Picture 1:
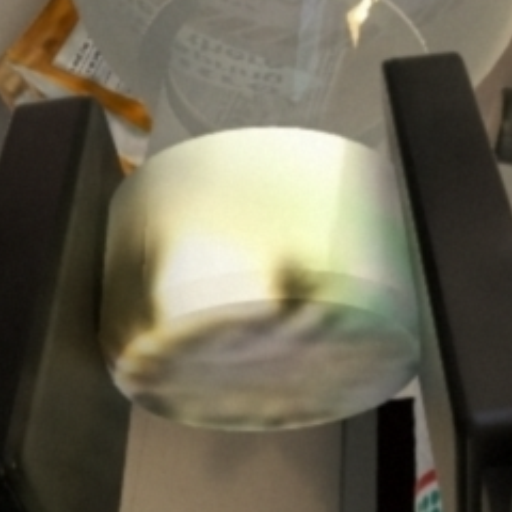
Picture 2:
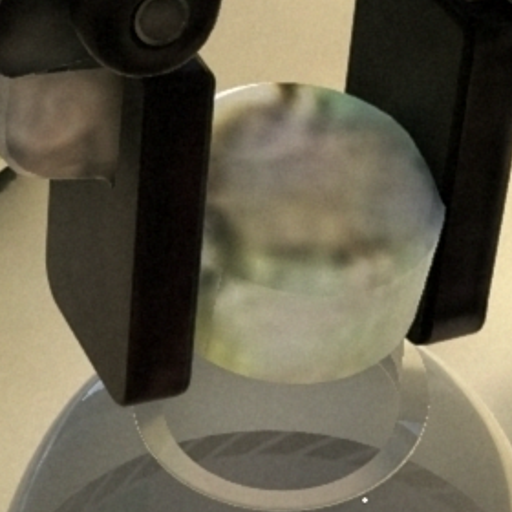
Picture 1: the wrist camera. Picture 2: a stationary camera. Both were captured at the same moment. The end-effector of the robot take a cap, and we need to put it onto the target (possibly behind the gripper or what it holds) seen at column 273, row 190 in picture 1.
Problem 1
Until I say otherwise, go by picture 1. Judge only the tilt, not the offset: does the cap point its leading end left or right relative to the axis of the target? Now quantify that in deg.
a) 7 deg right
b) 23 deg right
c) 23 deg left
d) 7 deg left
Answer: d
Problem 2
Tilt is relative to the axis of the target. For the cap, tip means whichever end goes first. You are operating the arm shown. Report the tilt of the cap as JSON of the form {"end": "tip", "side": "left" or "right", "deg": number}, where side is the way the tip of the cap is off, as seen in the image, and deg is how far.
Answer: {"end": "tip", "side": "left", "deg": 7}
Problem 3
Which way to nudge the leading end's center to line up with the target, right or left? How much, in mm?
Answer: Right, 0.5 mm
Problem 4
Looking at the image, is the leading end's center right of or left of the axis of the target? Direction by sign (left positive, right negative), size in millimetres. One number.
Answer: 0.5
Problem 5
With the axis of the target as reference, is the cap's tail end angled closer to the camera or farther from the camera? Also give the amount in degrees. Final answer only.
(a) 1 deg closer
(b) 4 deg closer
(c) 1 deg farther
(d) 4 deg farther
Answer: d
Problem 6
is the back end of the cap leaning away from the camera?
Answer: yes
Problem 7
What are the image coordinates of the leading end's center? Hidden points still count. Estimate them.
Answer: [264, 223]
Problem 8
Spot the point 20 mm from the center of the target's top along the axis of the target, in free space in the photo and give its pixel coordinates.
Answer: [252, 391]
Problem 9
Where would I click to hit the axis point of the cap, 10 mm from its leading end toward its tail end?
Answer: [268, 326]
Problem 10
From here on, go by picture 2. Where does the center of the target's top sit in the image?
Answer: [284, 299]
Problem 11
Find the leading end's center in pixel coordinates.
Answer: [280, 274]
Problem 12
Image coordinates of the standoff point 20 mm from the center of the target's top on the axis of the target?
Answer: [289, 149]
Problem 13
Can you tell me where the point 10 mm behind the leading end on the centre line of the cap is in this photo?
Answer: [297, 203]
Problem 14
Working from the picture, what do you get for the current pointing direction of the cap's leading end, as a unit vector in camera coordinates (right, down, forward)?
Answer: [-0.18, 0.68, 0.71]
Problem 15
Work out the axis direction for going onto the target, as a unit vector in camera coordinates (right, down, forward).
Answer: [-0.04, 0.72, 0.69]
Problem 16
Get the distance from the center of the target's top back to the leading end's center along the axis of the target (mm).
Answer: 3.8 mm
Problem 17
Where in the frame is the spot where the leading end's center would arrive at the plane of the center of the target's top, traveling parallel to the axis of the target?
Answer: [279, 301]
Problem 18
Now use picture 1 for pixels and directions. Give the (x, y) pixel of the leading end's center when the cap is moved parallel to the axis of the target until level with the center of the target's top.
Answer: [268, 190]
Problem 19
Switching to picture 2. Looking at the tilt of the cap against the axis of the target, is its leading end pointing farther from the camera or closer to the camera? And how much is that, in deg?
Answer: Farther, 2 deg
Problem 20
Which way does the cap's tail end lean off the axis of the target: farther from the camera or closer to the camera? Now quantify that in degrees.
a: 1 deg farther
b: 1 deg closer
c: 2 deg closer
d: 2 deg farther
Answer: c
